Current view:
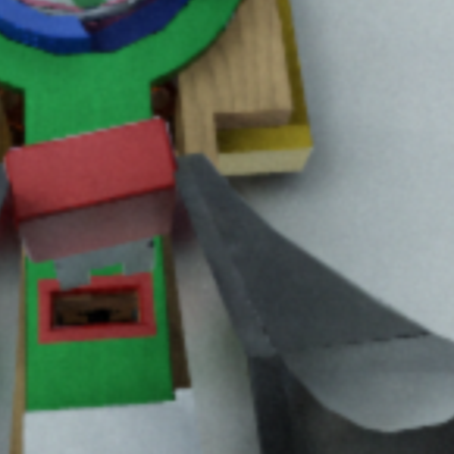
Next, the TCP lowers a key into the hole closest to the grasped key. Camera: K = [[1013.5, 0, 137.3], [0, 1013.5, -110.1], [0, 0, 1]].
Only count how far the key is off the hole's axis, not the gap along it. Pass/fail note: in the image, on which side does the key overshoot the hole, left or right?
Right
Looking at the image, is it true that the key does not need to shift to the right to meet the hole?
Yes
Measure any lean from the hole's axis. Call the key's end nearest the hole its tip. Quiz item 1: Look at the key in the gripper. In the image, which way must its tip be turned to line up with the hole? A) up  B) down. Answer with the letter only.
A
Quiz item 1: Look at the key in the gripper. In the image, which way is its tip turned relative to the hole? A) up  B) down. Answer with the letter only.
B
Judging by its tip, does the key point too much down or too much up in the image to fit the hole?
down
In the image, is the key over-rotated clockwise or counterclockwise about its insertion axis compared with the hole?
counterclockwise
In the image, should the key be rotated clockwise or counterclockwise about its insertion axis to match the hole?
clockwise
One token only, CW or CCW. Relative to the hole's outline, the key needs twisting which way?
CW
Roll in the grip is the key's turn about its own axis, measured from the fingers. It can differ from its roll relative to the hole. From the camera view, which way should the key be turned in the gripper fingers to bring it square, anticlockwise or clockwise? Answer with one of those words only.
clockwise
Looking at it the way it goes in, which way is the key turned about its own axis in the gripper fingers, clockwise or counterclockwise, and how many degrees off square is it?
10° counterclockwise
